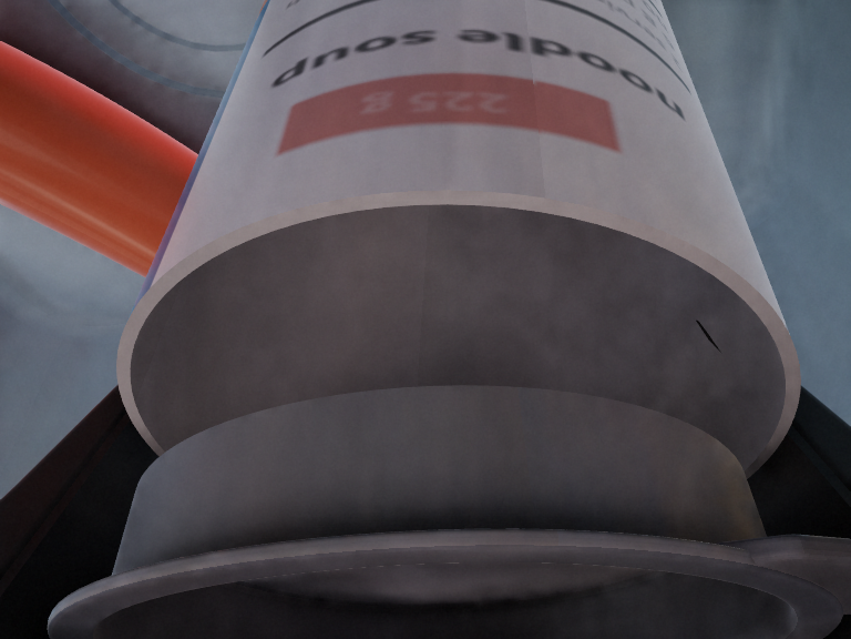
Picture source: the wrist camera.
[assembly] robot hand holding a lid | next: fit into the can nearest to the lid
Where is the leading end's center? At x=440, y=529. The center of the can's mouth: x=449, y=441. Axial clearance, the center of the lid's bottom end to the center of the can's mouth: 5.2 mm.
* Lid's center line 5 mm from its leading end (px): x=441, y=580
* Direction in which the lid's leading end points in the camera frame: [-0.02, -0.81, 0.59]
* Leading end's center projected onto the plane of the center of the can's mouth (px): x=441, y=482
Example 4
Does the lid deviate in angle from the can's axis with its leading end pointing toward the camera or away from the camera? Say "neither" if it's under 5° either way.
neither
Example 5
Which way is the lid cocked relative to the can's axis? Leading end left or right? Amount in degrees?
4° left
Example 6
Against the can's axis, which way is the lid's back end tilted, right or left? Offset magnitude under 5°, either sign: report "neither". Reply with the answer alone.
neither
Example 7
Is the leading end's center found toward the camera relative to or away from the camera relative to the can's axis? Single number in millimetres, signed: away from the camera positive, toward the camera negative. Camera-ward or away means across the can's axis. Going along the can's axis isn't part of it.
8.9
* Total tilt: 5°
